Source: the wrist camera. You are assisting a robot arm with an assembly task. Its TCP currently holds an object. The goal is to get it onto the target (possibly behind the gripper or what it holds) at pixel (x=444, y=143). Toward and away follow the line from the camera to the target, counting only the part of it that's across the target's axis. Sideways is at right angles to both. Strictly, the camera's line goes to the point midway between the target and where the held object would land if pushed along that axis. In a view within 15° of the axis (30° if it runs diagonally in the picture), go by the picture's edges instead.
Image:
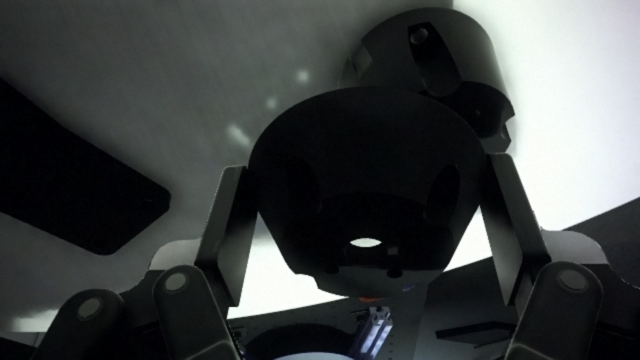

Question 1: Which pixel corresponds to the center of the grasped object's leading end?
(364,189)
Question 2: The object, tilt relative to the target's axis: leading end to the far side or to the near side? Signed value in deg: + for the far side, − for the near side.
4
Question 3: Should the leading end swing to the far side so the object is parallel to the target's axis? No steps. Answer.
No
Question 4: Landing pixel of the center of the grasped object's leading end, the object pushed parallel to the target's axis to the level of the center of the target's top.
(356,157)
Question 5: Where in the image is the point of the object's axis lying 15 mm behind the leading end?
(365,225)
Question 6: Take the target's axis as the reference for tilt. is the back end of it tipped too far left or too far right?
left
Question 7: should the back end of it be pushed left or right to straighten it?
right
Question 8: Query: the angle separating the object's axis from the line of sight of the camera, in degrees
45
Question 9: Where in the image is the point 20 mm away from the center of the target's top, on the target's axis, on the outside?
(464,184)
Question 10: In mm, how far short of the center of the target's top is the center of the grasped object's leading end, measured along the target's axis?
15 mm
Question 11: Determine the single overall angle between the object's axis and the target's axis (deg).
9
